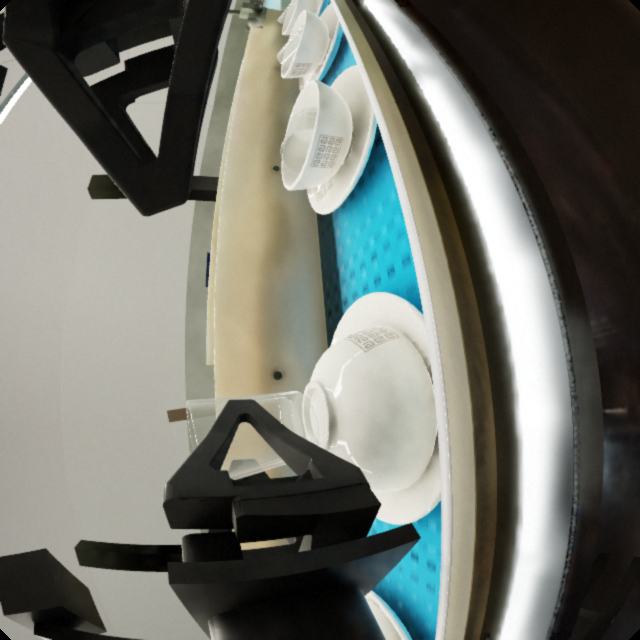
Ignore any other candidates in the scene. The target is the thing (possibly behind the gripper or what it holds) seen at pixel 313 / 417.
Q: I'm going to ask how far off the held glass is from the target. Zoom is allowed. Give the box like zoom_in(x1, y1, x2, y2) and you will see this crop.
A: zoom_in(160, 310, 370, 520)
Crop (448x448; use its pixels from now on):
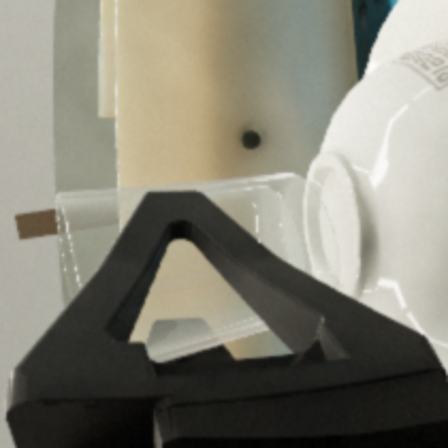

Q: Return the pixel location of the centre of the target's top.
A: (327, 229)

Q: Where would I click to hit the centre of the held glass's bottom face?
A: (308, 240)

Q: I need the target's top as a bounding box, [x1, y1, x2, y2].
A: [302, 152, 358, 306]

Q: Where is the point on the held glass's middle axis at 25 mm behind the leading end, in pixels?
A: (225, 259)

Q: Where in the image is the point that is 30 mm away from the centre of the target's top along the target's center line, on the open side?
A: (226, 238)

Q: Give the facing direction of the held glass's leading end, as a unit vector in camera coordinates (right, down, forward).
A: [0.86, -0.06, 0.50]

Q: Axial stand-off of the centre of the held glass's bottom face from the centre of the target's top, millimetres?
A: 7 mm

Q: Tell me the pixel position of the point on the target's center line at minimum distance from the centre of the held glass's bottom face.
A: (305, 231)

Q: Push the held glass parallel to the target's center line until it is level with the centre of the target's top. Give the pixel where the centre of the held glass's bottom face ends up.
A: (331, 238)

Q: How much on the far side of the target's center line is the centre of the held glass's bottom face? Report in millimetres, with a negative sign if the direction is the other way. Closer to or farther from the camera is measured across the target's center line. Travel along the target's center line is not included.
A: -2

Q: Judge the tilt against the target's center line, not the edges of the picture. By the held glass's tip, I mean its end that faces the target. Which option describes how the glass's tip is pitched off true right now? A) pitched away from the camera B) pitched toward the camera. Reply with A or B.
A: A

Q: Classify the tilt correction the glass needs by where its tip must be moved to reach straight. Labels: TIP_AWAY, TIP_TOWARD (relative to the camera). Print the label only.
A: TIP_TOWARD

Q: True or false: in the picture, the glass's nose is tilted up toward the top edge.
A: True

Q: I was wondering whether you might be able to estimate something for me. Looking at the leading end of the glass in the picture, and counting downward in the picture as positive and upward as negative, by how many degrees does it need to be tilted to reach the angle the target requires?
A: +7°
